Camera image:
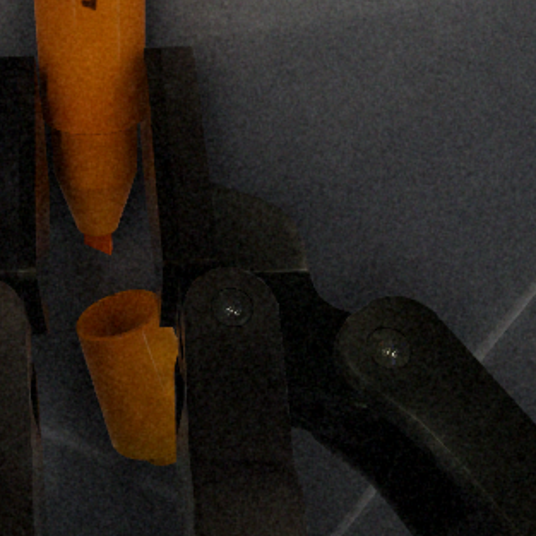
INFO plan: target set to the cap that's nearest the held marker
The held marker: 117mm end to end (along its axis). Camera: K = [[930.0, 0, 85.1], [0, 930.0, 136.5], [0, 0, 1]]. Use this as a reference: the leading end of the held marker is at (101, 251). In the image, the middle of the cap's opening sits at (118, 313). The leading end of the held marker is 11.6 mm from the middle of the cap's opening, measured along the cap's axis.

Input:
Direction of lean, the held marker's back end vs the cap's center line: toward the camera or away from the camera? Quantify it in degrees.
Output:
toward, 8°
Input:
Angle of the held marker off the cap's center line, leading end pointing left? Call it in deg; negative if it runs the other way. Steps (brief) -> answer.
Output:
Leading end at (101, 251)
30 mm back along its center line: (96, 92)
If it were straight, that would be at (45, 95)
The difference has a component of 47.8 px right
At about 6.14 px/mm, that's 47.8 / 6.14 = 7.8 mm
Its back end leans asin(7.8 / 30) = 15° that way, so its leading end points left
So: 15
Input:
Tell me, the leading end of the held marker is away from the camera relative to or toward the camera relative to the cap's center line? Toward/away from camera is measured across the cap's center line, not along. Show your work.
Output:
Leading end at (101, 251), cap at (118, 313)
Gap along the axis ≈ 11.6 mm
Pushed straight in, it lands at (121, 308)
Its miss has a component of 4.4 px away from the camera
Scale that way ≈ 2.74 px/mm
Offset = 4.4 / 2.74 = 1.6 mm
So: away
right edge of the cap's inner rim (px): (155, 300)
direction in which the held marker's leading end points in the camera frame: [0.04, 0.91, 0.41]
